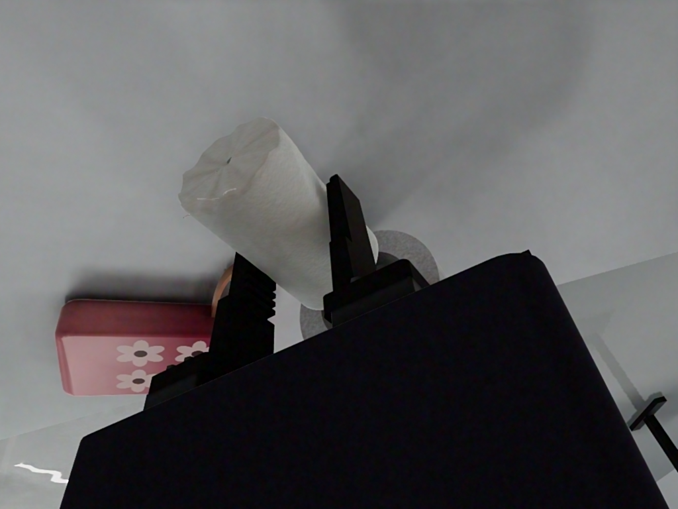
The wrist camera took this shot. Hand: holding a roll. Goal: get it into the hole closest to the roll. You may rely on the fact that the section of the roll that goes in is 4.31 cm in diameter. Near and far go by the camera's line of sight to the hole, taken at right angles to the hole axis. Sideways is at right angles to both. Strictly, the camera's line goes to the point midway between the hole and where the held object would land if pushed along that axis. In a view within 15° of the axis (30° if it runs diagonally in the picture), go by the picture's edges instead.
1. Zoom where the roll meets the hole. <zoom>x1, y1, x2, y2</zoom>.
<zoom>170, 90, 460, 380</zoom>
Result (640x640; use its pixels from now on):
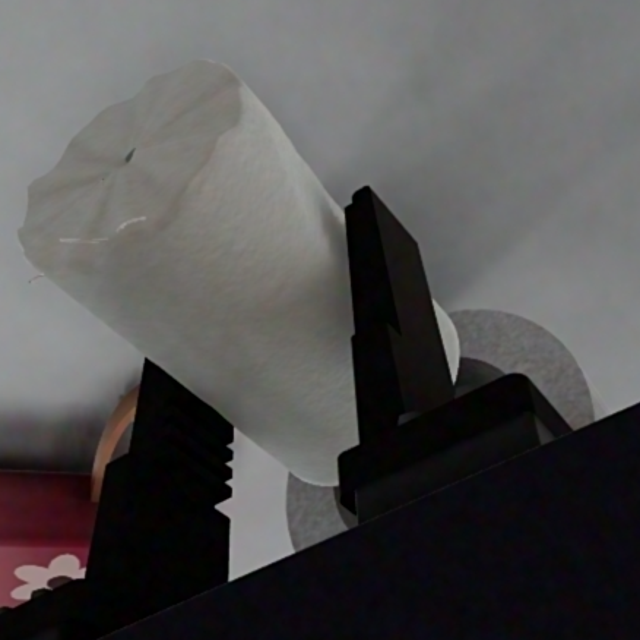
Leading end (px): x=365, y=390
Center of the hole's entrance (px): x=427, y=452
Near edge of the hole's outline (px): x=494, y=517
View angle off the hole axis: 39.0°
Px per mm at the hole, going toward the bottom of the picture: 4.6
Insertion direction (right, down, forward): [0.49, 0.50, 0.71]
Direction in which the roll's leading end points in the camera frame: [0.55, 0.55, 0.63]
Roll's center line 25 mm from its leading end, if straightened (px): x=296, y=322
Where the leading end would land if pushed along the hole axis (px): x=428, y=451
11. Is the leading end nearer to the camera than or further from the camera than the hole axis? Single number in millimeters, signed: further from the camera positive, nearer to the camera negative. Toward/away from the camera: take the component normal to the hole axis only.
0
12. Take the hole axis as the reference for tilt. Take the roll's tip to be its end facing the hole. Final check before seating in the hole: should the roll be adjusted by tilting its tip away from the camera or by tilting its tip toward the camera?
It should be adjusted by tilting its tip 6.2° away from the camera.
